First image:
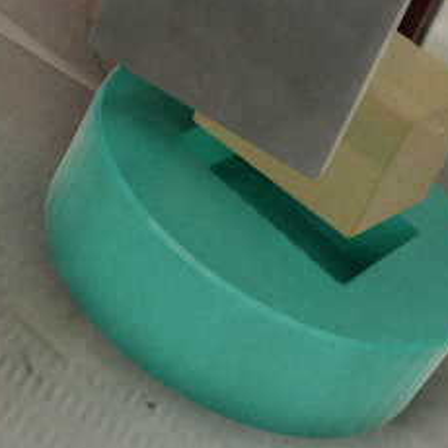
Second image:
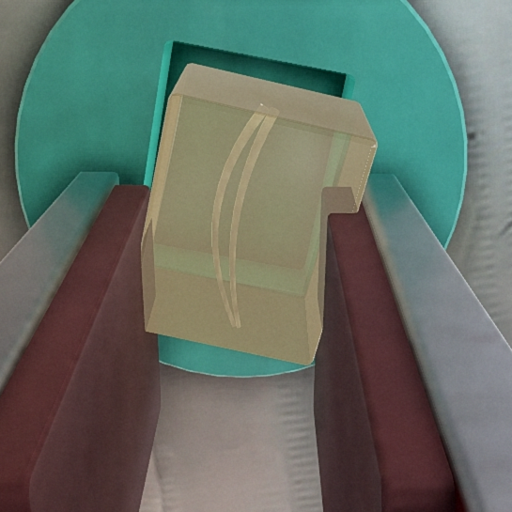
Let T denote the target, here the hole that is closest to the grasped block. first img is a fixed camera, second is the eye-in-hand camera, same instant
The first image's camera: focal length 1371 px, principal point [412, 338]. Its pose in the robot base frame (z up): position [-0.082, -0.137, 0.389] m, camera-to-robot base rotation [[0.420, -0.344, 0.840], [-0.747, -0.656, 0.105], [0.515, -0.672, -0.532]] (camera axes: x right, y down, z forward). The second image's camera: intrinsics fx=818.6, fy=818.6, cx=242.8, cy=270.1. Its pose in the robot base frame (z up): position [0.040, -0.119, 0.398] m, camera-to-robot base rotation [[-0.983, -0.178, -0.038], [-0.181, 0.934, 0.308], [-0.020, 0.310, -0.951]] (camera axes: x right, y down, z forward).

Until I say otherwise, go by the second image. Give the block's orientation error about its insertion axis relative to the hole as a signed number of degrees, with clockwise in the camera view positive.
2.4°
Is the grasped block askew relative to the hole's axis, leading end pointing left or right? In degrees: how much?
Right, 0.7°
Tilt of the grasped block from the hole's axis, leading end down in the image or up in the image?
Up
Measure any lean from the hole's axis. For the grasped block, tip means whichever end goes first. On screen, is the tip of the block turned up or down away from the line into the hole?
up
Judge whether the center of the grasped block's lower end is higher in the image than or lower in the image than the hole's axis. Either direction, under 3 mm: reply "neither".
neither
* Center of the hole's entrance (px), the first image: [302, 187]
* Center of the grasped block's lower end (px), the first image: [310, 161]
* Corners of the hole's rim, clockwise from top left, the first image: [172, 136], [267, 100], [420, 232], [342, 285]
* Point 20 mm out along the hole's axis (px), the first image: [399, 36]
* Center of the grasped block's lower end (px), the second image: [249, 186]
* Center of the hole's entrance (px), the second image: [239, 173]
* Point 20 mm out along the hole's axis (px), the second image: [233, 224]
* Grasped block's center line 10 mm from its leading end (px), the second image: [246, 222]
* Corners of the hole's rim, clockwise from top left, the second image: [165, 39], [356, 75], [307, 295], [131, 263]
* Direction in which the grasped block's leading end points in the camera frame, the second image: [0.03, -0.40, 0.91]
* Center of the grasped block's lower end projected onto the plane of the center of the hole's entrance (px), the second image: [250, 178]
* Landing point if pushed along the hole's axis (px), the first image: [294, 187]
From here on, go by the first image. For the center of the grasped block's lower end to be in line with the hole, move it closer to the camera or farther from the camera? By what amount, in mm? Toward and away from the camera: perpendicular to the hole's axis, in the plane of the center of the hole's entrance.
Farther, 1 mm
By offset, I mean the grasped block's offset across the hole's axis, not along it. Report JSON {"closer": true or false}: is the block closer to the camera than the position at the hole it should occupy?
{"closer": true}
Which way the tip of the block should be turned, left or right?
It should be turned to the left.
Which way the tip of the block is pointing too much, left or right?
It points too much to the right.
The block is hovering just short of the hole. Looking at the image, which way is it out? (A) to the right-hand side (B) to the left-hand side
B
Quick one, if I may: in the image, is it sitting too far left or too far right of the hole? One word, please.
left
